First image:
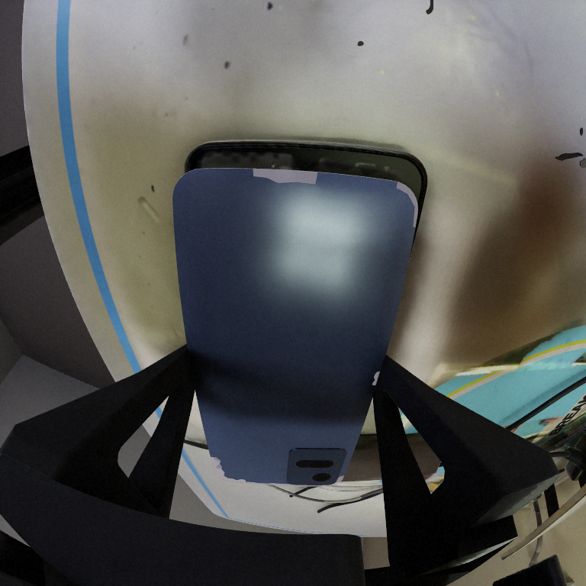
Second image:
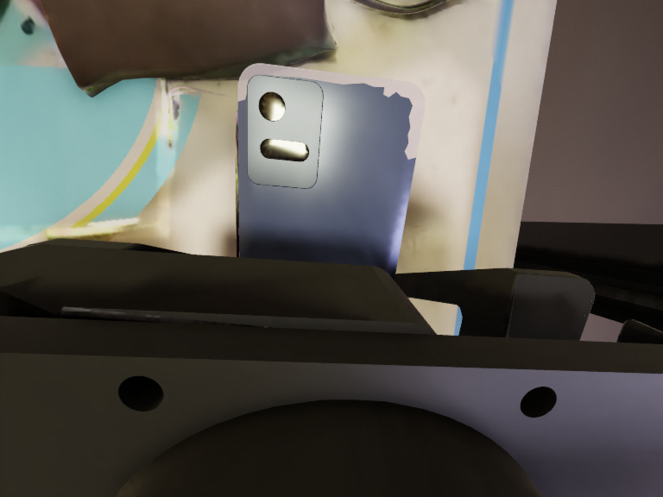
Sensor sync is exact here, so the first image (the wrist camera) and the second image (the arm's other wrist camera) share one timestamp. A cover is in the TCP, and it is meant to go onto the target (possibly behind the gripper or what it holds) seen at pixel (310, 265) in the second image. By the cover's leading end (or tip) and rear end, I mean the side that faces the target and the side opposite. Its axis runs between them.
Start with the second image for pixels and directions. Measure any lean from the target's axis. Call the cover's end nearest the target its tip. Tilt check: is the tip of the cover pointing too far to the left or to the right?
right
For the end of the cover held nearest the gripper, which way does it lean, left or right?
left
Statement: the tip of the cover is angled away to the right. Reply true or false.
true
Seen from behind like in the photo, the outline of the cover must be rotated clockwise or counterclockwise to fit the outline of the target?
counterclockwise
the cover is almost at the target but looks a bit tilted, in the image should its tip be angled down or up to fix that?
its tip should be angled down.
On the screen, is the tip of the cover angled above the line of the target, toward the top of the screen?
Yes
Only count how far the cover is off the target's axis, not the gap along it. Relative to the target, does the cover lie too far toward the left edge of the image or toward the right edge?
It lies too far toward the right edge.
